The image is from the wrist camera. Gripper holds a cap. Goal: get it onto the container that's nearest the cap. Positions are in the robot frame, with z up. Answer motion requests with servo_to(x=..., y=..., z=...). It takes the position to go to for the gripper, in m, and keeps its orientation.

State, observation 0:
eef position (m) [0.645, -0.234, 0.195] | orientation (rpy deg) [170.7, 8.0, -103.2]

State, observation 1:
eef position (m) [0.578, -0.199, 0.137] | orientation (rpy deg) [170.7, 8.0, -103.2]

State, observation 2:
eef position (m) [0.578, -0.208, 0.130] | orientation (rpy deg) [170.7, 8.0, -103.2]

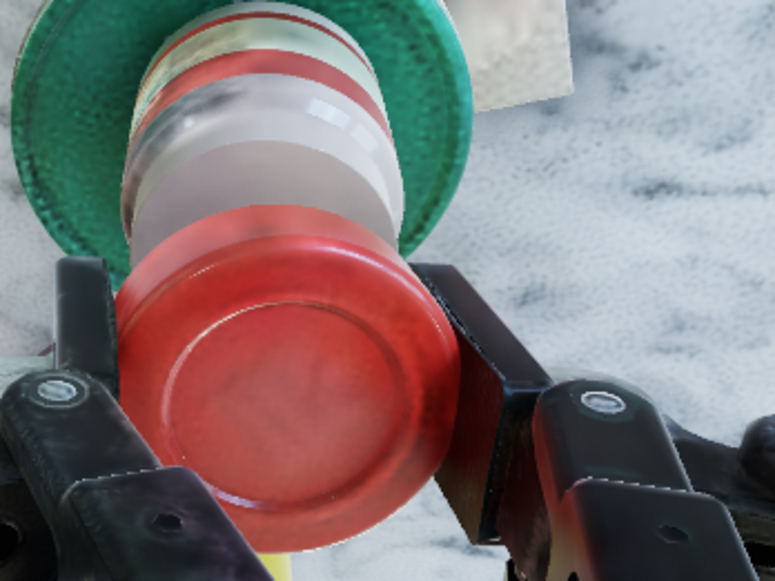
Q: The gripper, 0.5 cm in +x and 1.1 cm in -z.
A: servo_to(x=0.583, y=-0.208, z=0.119)
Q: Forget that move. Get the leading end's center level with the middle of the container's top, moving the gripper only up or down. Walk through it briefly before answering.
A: Now at [0.578, -0.208, 0.130]
Move by [0.000, 0.000, -0.026]
x: 0.578 + 0.000 = 0.578
y: -0.208 + 0.000 = -0.208
z: 0.130 - 0.026 = 0.104
So: servo_to(x=0.578, y=-0.208, z=0.104)
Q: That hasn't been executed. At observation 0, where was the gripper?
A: [0.645, -0.234, 0.195]
